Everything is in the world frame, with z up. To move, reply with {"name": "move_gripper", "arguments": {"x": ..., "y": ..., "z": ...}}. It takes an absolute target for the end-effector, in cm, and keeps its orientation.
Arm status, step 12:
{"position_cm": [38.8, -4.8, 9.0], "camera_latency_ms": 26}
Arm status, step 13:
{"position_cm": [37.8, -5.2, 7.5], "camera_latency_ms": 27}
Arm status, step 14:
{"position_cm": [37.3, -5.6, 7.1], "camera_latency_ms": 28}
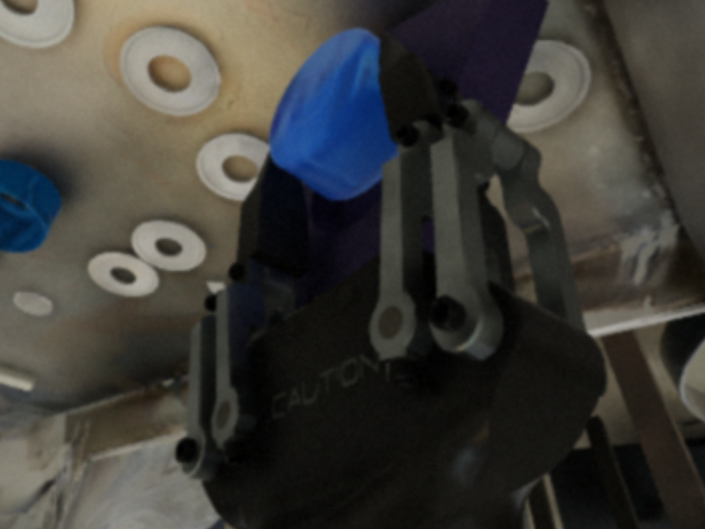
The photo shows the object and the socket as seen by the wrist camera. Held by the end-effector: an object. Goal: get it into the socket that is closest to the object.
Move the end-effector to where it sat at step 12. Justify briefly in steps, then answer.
Now at [37.3, -5.6, 7.1]
Move by [1.5, 0.8, 1.9]
x: 37.3 + 1.5 = 38.8
y: -5.6 + 0.8 = -4.8
z: 7.1 + 1.9 = 9.0
Answer: {"name": "move_gripper", "arguments": {"x": 38.8, "y": -4.8, "z": 9.0}}
